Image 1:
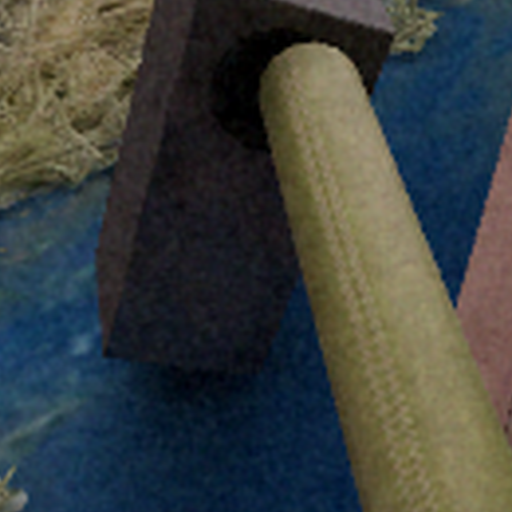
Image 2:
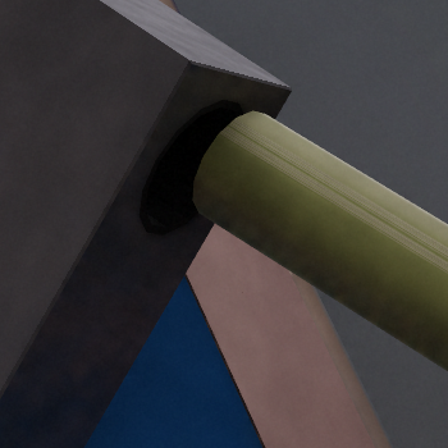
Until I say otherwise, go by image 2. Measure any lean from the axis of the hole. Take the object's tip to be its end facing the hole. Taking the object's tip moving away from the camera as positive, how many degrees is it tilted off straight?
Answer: 3°

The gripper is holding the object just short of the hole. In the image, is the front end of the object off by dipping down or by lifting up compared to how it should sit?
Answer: down

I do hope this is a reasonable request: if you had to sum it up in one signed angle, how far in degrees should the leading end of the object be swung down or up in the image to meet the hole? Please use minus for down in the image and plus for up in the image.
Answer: +2°

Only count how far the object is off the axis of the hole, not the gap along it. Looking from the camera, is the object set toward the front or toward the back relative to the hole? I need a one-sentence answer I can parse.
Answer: It is set toward the back.

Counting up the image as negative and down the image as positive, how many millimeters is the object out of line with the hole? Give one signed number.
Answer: -5 mm

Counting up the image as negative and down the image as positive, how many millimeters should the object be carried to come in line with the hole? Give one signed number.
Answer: +5 mm
